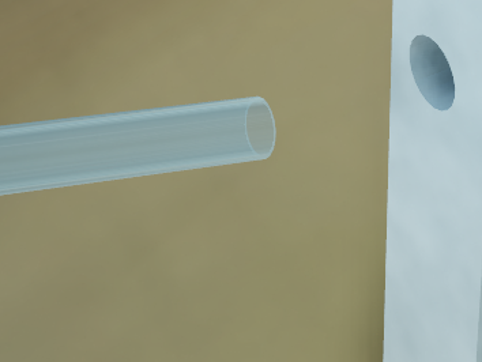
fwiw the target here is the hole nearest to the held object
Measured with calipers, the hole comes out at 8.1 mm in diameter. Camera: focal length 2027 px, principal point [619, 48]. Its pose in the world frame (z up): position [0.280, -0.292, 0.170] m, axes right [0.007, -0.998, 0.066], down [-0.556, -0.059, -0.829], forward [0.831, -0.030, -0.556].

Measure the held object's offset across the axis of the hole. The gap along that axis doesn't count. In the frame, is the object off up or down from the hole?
up
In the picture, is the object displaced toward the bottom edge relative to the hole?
No
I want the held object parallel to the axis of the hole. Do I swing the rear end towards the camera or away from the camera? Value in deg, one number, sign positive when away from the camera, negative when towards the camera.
6.0
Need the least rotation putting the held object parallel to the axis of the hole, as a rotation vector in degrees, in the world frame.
[-10, -8, 3]
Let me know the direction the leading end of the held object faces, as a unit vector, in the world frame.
[0.57, -0.79, -0.22]
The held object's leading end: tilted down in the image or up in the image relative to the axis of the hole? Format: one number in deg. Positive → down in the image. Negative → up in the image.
11.9
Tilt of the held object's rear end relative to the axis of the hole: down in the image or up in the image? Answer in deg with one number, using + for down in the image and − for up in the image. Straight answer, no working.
-11.9
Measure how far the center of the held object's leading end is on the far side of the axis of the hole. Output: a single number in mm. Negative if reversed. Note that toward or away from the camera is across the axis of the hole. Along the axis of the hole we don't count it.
1.8
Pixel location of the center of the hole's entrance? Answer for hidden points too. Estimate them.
[431, 72]
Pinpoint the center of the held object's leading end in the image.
[259, 127]
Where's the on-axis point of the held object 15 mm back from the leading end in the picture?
[115, 145]
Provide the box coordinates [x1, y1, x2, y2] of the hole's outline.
[409, 35, 455, 110]
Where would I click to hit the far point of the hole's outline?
[414, 79]
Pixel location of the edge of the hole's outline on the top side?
[417, 35]
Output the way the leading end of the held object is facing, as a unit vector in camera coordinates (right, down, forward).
[0.78, -0.09, 0.62]
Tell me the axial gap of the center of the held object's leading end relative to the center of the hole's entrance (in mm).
18.8
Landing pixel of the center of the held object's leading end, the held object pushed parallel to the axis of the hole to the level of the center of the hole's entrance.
[420, 67]
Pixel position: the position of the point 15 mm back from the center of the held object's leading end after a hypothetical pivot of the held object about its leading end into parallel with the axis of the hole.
[118, 180]
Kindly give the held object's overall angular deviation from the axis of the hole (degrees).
13.3
